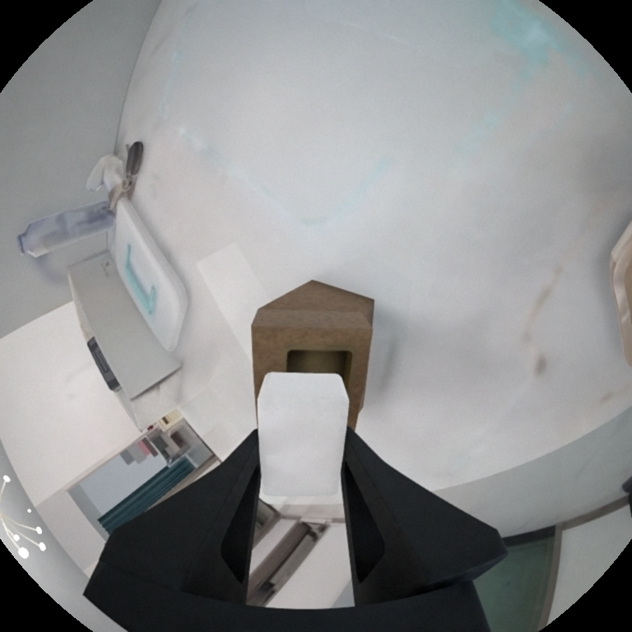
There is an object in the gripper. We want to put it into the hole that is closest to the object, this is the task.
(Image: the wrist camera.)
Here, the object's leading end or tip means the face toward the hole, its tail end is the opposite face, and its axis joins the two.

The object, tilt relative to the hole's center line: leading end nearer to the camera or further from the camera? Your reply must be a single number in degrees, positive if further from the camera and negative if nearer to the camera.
9
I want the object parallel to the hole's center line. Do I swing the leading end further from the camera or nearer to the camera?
Nearer
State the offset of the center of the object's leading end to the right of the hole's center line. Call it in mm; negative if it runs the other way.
-9.1
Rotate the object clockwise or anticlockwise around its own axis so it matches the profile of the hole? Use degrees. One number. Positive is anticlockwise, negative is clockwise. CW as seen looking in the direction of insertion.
-1
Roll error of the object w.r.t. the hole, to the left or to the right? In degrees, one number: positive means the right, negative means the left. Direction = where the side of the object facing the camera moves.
-1
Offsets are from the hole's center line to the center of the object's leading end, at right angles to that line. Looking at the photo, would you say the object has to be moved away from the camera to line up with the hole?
Yes
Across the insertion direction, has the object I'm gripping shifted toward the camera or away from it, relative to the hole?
It has shifted toward the camera.
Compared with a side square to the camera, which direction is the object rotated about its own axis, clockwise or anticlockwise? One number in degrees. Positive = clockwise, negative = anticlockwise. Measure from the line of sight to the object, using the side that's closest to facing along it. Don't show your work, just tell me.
1
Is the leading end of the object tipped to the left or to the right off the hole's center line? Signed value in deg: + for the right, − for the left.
1
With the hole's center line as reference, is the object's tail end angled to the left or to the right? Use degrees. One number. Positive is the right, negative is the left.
-1
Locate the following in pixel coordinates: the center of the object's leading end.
(300, 424)
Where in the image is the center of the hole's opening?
(316, 393)
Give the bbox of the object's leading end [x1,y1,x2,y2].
[262, 370, 341, 465]
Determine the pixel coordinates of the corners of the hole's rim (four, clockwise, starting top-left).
(284, 349), (353, 350), (341, 427), (284, 428)
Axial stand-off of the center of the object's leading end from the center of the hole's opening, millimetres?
31.4 mm
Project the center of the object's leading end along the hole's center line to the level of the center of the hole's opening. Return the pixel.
(299, 386)
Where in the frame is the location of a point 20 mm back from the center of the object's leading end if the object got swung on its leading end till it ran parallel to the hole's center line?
(302, 456)
